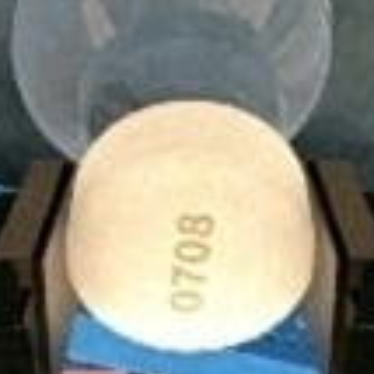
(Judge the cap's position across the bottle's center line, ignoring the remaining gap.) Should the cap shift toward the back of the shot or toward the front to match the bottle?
Toward the front
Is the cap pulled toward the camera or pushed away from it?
pushed
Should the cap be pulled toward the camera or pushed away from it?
pulled
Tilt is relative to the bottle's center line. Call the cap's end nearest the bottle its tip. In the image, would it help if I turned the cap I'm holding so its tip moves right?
No
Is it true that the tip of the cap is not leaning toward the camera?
Yes
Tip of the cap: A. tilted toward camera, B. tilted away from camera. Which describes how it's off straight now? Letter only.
B
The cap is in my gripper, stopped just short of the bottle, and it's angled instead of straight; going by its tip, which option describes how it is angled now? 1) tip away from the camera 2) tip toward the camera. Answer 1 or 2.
1
